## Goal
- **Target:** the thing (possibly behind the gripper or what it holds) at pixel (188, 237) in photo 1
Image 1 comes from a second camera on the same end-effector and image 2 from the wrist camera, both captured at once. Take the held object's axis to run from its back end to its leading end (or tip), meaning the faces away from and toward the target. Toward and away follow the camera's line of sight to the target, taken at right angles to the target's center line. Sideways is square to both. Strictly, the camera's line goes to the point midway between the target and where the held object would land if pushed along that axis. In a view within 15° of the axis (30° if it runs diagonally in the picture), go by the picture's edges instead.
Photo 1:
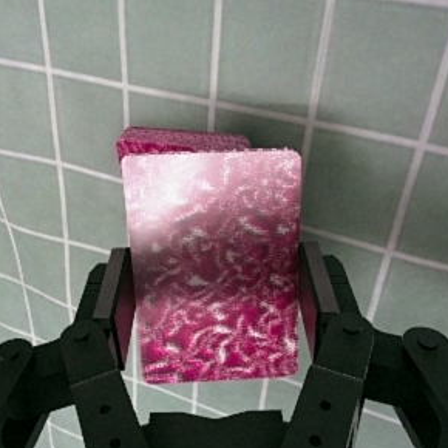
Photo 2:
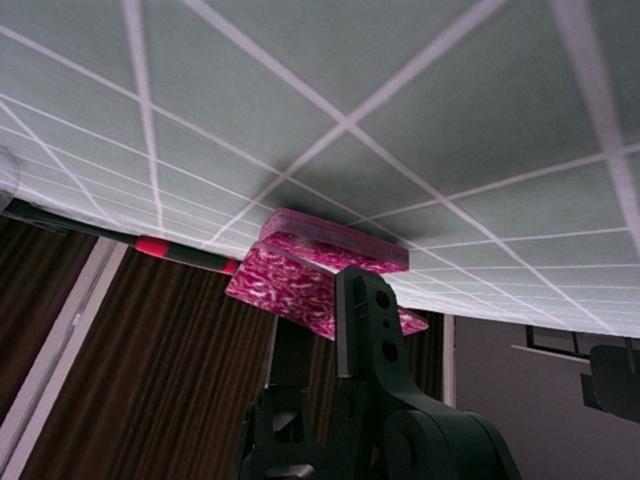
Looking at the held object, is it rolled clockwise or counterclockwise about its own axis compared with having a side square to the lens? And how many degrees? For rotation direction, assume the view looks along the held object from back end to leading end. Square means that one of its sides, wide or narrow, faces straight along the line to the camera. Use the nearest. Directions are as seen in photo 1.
3° counterclockwise
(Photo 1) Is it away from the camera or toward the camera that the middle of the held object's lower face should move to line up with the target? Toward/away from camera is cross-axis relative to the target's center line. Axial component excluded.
away
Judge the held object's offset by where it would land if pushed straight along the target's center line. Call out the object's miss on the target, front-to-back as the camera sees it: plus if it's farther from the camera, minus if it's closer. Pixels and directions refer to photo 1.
-23 mm
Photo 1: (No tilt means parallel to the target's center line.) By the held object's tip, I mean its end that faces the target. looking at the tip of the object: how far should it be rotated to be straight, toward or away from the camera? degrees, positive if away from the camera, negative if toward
-21°
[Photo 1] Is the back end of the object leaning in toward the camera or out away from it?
toward
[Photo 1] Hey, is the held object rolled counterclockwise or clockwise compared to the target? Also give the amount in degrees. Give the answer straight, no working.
1° counterclockwise
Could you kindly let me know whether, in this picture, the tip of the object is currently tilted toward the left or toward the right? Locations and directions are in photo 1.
The tip is tilted toward the left.
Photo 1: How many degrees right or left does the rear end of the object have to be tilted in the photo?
13° left.
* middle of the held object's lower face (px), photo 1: (214, 269)
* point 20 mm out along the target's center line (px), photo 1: (168, 265)
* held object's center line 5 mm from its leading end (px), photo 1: (214, 276)
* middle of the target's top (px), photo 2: (329, 257)
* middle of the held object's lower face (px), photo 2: (321, 303)
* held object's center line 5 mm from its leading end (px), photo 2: (319, 312)
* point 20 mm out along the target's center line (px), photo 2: (323, 287)
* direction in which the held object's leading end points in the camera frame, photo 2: [0.19, -0.73, 0.65]
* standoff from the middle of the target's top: 31 mm
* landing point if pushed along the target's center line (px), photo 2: (332, 246)
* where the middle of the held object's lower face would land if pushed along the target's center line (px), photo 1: (241, 222)
